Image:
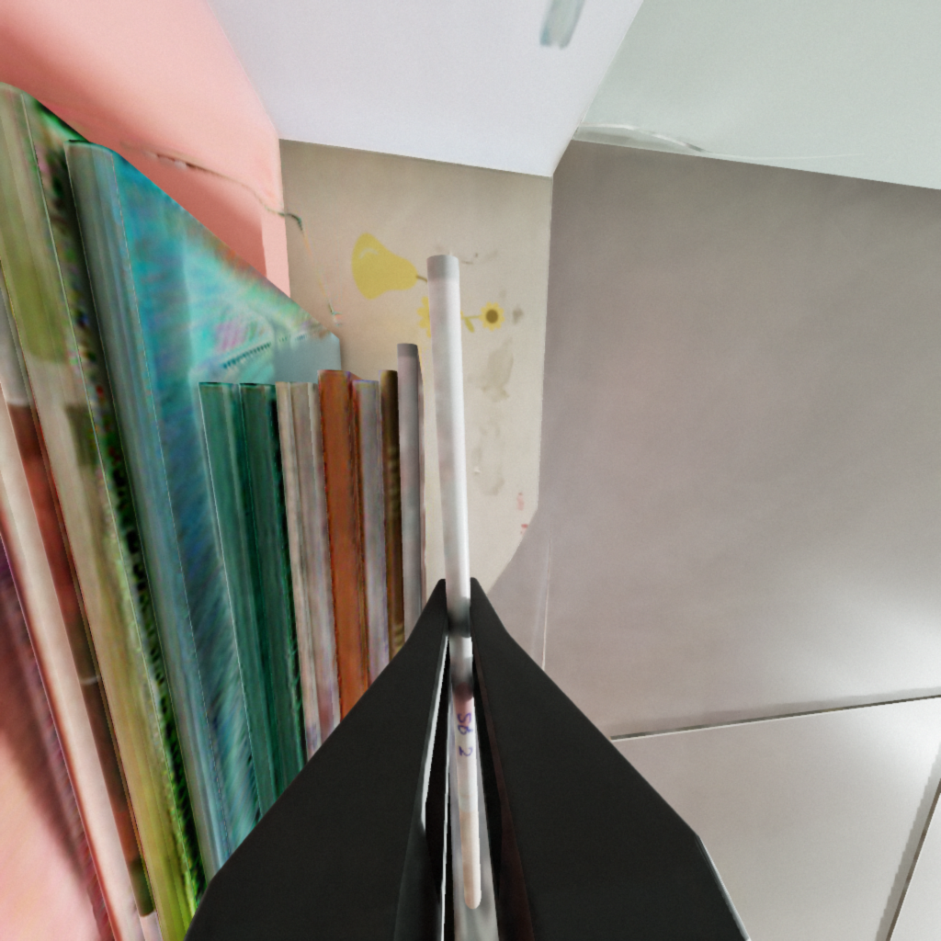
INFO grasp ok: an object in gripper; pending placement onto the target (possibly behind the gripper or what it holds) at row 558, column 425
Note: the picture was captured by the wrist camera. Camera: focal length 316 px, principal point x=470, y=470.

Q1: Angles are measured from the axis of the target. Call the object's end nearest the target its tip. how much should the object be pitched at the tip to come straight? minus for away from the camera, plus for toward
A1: +5°
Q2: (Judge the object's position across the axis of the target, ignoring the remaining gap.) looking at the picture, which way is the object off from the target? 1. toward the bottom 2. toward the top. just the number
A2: 2
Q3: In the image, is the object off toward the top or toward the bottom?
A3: Top
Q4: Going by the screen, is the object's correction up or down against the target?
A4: The correction is down on the screen.
